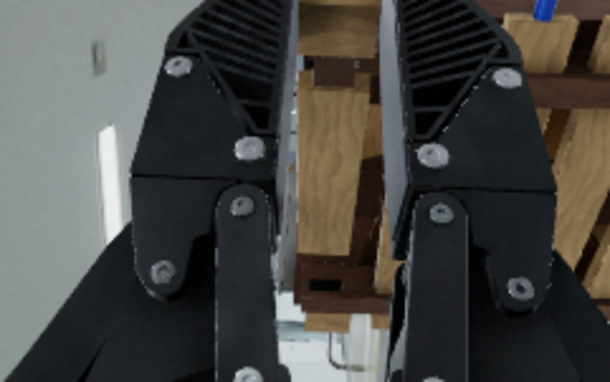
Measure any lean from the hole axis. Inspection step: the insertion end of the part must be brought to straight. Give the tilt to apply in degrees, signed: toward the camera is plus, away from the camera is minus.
14°

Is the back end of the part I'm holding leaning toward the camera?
Yes.

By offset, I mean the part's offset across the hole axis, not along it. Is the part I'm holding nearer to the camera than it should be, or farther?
It's farther than it should be.

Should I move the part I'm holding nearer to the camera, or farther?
I should move it nearer.

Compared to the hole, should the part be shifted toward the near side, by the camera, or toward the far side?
Toward the near side, 2.6 mm.

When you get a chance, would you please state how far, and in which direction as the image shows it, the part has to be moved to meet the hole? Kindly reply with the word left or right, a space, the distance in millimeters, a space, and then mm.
right 2.0 mm

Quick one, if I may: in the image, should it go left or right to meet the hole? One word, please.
right
